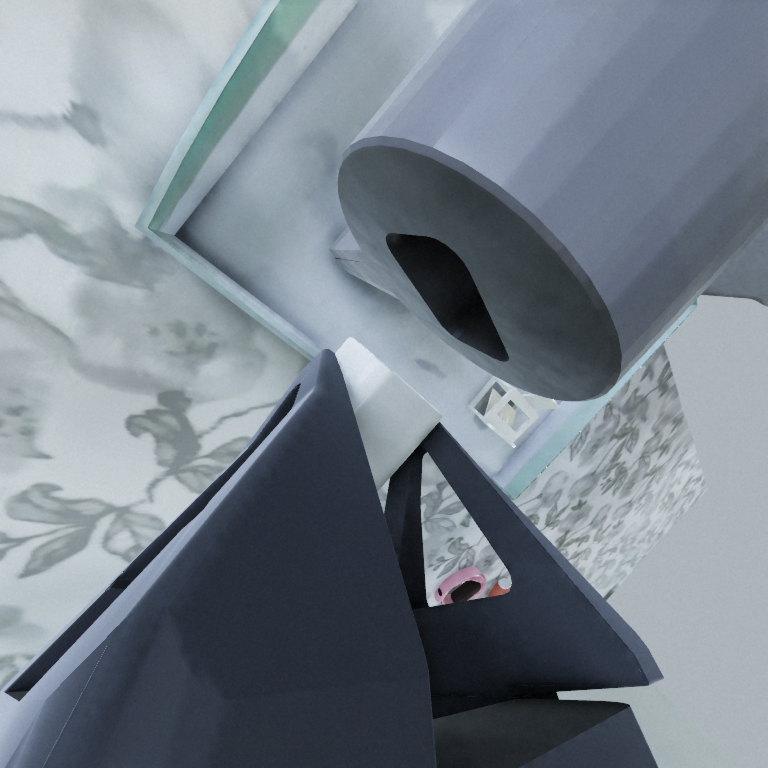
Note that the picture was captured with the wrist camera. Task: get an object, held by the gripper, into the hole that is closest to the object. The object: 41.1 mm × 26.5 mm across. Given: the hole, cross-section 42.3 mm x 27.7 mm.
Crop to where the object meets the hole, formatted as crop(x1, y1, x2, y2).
crop(320, 180, 610, 470)
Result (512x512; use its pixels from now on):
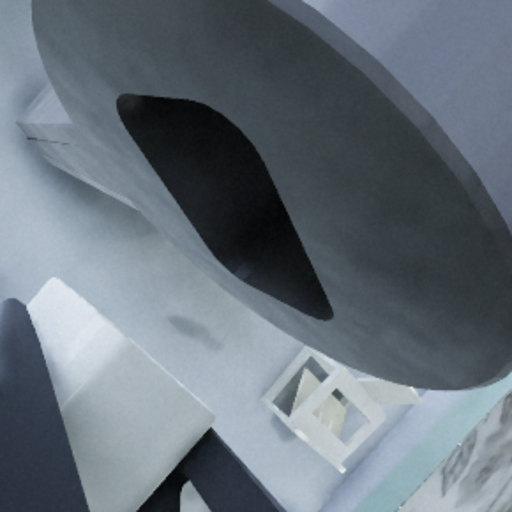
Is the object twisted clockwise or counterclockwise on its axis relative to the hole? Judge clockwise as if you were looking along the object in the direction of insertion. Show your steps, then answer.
Across its leading end, its midline runs from (70, 287) to (191, 394)
Matched to the hole, that would run from (73, 289) to (188, 391)
So it's rolled about 3° counterclockwise
Final answer: counterclockwise
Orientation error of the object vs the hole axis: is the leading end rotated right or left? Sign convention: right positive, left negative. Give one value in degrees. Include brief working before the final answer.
Leading end at (139, 348)
20 mm back along its center line: (73, 424)
If it were straight, that would be at (72, 423)
The difference has a component of 1.6 px right
At about 5.01 px/mm, that's 1.6 / 5.01 = 0.3 mm
Its back end leans asin(0.3 / 20) = 1° that way, so its leading end points left
Final answer: -1
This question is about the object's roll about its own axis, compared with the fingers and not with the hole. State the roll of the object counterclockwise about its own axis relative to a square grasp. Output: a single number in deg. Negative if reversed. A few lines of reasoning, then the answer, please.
Across its leading end, its midline runs from (70, 287) to (191, 394)
Square in the fingers, that would run from (64, 282) to (199, 400)
So it's rolled about 9° clockwise
Final answer: -9
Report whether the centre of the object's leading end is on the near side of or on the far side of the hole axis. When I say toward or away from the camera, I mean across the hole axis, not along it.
far side
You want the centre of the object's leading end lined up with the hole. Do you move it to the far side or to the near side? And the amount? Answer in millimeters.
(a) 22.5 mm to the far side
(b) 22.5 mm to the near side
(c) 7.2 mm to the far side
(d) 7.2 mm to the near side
b
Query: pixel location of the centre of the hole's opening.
(229, 219)
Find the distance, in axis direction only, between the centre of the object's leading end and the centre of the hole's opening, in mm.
22.6
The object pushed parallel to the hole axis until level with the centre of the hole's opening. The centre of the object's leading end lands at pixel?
(216, 261)
